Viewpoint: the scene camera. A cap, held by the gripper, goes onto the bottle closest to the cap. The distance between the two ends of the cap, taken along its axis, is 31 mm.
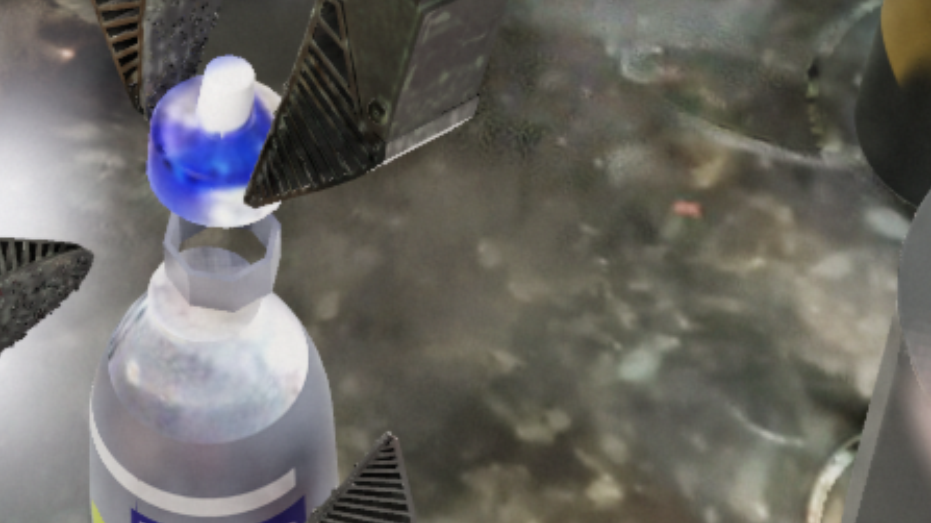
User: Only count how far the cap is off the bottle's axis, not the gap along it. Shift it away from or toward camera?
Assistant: Toward
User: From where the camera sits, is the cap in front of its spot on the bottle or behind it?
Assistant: behind
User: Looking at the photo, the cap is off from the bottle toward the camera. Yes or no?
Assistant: No
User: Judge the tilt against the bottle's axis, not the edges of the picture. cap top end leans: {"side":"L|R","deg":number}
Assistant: {"side":"R","deg":6}
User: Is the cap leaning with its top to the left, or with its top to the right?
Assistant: Top to the right
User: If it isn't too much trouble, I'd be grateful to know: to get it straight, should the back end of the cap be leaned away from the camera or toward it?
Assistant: Toward
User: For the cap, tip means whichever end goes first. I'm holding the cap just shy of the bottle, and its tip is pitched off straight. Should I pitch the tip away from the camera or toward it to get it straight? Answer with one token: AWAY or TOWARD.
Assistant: AWAY
